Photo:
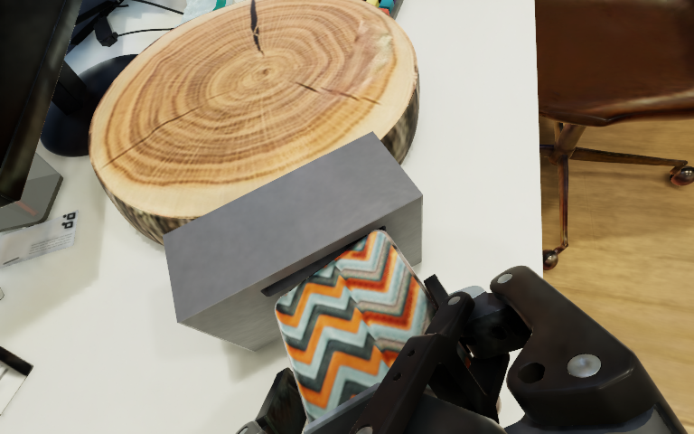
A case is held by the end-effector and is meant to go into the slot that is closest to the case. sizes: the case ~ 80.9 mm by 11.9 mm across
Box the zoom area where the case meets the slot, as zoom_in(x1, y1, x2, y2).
zoom_in(190, 154, 470, 434)
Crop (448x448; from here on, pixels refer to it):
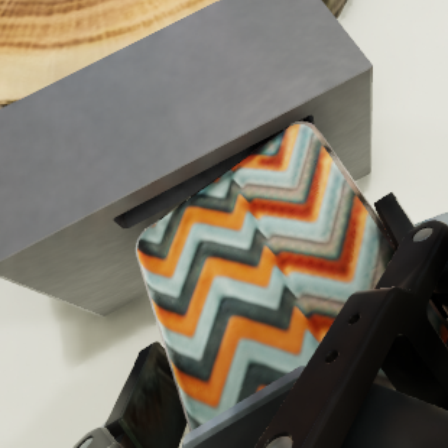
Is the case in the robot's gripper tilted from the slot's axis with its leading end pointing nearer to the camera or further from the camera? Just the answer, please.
further
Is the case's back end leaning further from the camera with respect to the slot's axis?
no
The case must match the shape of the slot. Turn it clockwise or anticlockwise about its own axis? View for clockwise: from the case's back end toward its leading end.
clockwise
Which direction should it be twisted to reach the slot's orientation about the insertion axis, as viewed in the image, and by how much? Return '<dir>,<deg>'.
clockwise,14
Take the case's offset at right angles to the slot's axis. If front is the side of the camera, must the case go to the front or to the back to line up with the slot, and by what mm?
To the front, 2.9 mm.
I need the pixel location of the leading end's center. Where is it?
(222, 182)
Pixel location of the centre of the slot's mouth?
(218, 172)
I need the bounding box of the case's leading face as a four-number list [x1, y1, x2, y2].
[135, 116, 310, 242]
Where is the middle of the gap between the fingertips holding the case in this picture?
(282, 282)
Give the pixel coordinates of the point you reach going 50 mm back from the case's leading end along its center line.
(280, 303)
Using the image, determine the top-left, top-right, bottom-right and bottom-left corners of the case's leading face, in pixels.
(135, 234), (298, 116), (310, 130), (154, 242)
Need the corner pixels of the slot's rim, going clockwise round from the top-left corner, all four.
(111, 219), (312, 113), (315, 129), (125, 230)
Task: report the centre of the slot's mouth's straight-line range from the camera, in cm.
19.9 cm
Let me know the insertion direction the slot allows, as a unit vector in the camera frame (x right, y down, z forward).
[-0.43, -0.73, 0.53]
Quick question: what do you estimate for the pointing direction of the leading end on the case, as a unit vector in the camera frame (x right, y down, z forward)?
[-0.40, -0.66, 0.64]
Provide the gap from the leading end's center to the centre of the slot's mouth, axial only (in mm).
3.1 mm
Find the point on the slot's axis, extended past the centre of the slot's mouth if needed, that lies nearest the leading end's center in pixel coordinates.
(221, 179)
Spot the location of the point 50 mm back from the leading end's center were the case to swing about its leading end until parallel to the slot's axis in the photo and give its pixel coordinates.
(284, 307)
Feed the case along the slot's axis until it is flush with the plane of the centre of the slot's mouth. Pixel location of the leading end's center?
(219, 175)
